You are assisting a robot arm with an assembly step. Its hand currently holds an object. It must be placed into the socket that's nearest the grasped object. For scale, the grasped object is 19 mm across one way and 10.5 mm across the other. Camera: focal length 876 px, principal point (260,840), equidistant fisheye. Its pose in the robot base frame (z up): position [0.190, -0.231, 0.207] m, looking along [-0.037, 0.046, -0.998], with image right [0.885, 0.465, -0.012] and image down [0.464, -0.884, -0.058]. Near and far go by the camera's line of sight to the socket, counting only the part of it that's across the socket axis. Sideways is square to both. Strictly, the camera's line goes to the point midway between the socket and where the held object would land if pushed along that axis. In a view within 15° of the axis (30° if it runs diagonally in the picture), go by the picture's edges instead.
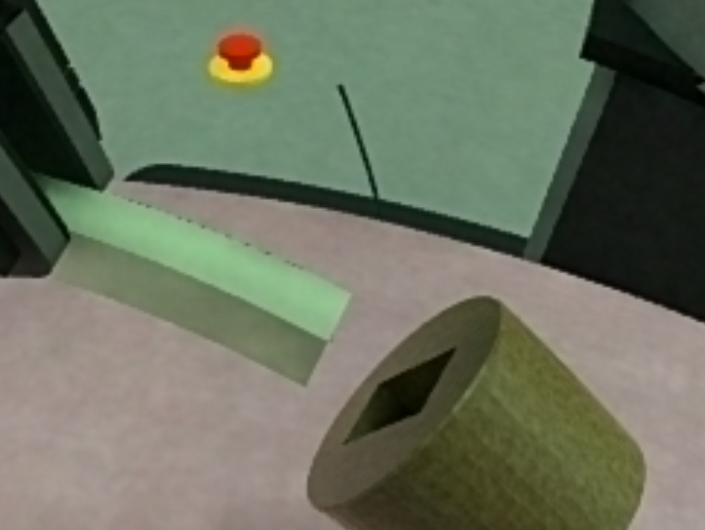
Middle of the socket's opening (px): (397,396)
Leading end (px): (327,341)
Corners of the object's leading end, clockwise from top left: (352,292), (328,341), (304,387), (326,341)
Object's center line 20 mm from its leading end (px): (211,292)
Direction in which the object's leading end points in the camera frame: [0.91, 0.37, 0.17]
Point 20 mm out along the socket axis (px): (308,324)
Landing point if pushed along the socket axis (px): (406,405)
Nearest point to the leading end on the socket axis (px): (322,335)
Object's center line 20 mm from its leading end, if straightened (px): (227,266)
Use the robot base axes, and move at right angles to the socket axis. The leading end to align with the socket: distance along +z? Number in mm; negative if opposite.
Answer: -4.7
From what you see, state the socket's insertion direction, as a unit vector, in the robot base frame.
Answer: [0.88, 0.00, -0.48]
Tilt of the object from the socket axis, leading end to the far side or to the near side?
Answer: Near side
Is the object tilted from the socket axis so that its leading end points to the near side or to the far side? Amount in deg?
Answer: 11° to the near side
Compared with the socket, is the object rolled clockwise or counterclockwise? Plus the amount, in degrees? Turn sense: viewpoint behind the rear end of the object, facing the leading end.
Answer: 5° clockwise
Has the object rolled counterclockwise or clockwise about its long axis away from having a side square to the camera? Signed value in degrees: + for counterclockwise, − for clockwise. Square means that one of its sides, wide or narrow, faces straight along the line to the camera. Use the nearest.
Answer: 28
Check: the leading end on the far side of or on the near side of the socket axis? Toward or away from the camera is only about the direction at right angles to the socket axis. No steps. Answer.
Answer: Near side
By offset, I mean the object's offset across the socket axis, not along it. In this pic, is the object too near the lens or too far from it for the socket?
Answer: Too near
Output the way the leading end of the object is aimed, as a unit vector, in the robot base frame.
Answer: [0.97, 0.10, -0.21]
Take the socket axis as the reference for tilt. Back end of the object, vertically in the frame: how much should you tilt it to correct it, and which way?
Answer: 14°, up
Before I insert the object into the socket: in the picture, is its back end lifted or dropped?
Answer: Dropped
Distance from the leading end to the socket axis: 6.7 mm
